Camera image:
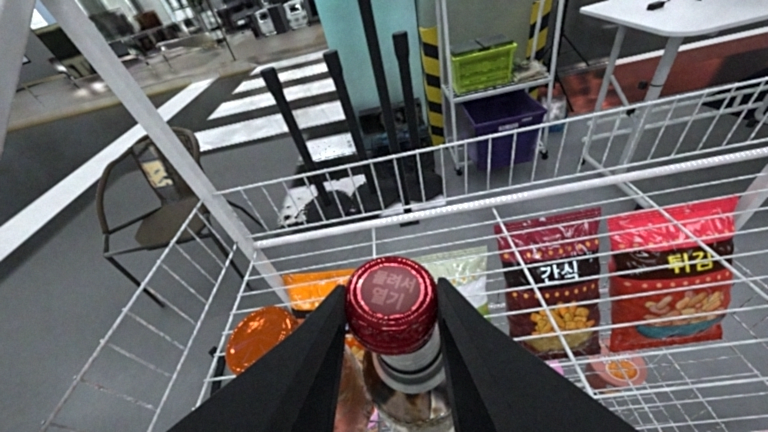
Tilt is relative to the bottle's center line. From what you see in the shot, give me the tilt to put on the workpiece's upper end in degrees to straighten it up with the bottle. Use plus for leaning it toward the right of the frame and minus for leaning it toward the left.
-9°
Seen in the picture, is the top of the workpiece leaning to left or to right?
right
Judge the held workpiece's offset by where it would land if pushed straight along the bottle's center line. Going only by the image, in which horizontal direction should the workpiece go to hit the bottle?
Rightward
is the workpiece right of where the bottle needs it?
no
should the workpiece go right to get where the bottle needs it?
yes
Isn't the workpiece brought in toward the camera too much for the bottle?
Yes
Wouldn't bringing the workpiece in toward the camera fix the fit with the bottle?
No
